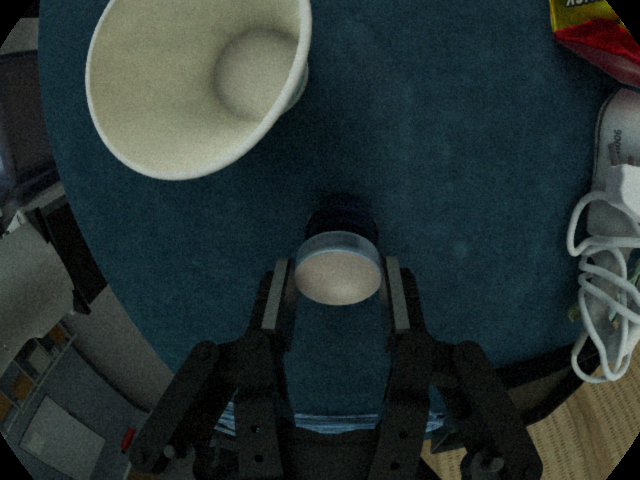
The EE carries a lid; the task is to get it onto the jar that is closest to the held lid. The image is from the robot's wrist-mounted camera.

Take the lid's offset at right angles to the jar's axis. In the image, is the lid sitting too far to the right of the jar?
No

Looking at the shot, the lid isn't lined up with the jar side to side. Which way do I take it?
Right

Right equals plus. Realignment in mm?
2 mm

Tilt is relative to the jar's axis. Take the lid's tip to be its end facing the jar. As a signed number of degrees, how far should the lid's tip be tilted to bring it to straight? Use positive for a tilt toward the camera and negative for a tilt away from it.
-12.5°

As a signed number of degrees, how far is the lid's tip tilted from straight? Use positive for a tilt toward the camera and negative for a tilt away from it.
+12.5°

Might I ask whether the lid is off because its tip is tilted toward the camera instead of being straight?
Yes
